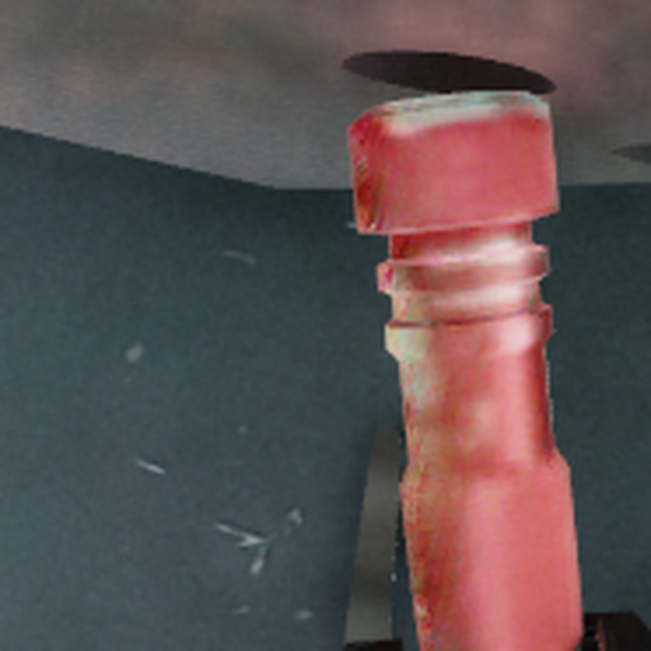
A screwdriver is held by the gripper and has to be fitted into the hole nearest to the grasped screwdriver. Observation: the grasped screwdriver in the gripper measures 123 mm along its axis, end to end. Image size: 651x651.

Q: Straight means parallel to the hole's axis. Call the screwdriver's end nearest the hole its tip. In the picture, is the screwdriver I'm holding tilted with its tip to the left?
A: Yes
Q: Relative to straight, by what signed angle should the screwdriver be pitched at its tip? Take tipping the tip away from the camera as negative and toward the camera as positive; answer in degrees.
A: -5.7°
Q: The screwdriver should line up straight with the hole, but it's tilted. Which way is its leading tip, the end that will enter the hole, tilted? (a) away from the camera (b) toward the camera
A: b
